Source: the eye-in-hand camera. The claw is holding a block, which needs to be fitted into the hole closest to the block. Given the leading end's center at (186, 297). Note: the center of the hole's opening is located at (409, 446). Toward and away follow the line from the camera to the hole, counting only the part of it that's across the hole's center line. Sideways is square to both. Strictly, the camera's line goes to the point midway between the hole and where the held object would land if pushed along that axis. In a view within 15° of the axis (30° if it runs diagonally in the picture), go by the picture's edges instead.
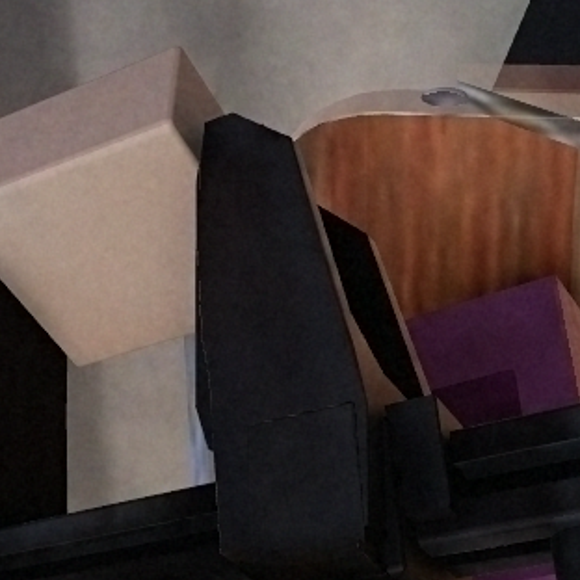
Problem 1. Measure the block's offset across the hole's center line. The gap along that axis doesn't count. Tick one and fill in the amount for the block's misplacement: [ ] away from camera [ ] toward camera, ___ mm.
Away from camera, 15.3 mm
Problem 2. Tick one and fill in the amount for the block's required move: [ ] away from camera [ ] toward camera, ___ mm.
Toward camera, 15.3 mm
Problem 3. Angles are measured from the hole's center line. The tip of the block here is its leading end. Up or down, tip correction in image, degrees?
Up 8°
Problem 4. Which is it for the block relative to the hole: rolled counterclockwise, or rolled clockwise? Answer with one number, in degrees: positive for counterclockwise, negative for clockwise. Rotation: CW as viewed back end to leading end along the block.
1
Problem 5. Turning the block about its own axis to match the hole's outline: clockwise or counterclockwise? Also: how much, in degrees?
clockwise, 1°
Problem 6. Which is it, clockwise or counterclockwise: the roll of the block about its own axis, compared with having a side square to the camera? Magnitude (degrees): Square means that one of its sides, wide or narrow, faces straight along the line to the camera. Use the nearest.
clockwise, 30°
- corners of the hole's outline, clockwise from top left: (303, 424), (514, 367), (531, 472), (308, 522)
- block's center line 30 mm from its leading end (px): (58, 132)
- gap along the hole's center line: 34.3 mm
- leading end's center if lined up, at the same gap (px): (285, 326)
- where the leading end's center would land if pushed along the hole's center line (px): (314, 413)
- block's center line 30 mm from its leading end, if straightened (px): (40, 166)
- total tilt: 9°
